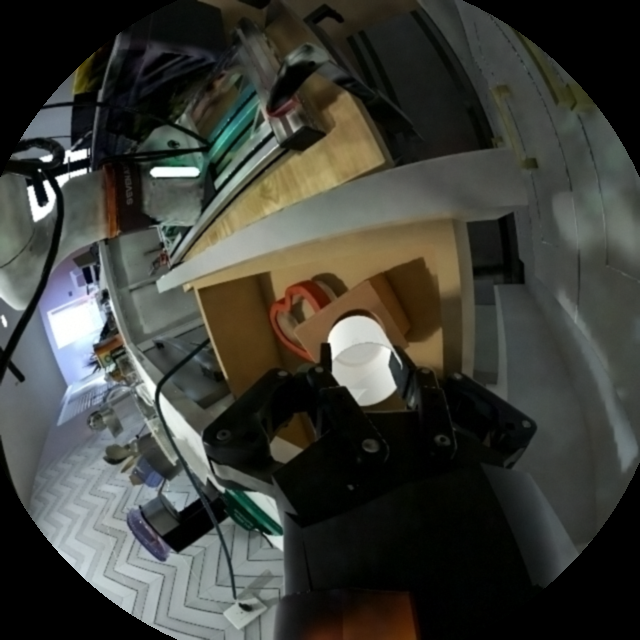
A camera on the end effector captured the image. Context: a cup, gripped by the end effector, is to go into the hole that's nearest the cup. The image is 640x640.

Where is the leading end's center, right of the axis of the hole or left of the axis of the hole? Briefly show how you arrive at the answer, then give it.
Leading end at [356, 341], hole at [358, 337]
Gap along the axis ≈ 9.4 mm
Pushed straight in, it lands at [354, 339]
Its miss has a component of 4.2 px left
Scale that way ≈ 1.2 px/mm
Offset = 4.2 / 1.2 = 3.5 mm
Final answer: Left
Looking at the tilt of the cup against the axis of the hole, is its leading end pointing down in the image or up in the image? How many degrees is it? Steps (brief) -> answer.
Leading end at [356, 341]
30 mm back along its center line: [361, 361]
If it were straight, that would be at [363, 351]
The difference has a component of 10.4 px down in the image
At about 1.44 px/mm, that's 10.4 / 1.44 = 7.2 mm
Its tail end leans asin(7.2 / 30) = 14° that way, so its leading end points up in the image
Final answer: Up, 14°
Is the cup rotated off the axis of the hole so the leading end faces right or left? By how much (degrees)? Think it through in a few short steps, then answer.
Leading end at [356, 341]
30 mm back along its center line: [361, 361]
If it were straight, that would be at [363, 351]
The difference has a component of 1.5 px left
At about 1.47 px/mm, that's 1.5 / 1.47 = 1.0 mm
Its tail end leans asin(1.0 / 30) = 2° that way, so its leading end points right
Final answer: Right, 2°
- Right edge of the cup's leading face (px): [383, 341]
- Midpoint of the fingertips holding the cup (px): [359, 355]
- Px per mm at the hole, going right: 1.2
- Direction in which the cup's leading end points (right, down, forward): [0.02, -0.36, 0.93]
